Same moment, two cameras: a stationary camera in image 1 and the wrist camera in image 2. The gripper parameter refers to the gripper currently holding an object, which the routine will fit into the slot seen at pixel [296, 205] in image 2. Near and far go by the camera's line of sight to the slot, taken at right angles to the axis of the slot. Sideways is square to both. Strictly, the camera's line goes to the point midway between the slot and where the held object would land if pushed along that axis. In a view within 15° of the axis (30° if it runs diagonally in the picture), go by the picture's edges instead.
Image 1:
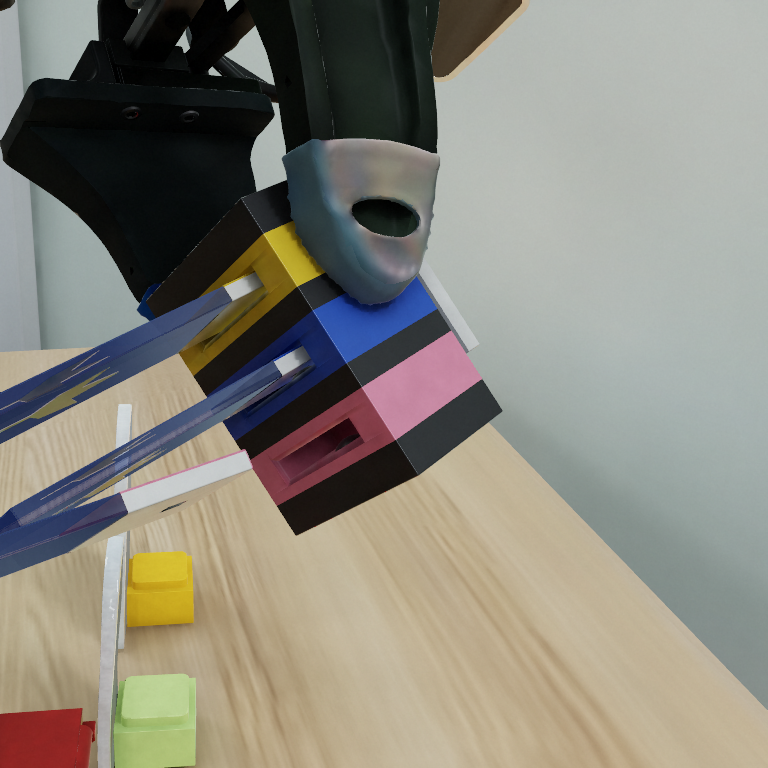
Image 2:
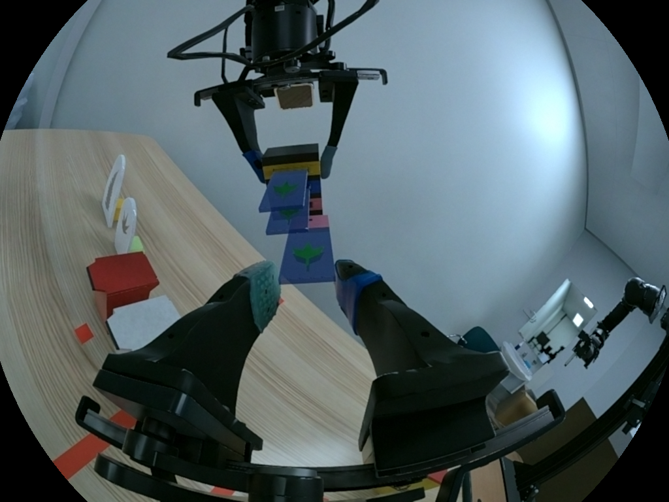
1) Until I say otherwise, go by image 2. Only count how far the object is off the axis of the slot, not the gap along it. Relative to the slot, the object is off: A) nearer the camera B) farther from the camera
A

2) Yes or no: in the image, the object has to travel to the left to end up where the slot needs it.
Yes

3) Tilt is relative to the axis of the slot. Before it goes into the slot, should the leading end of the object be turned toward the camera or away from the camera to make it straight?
toward
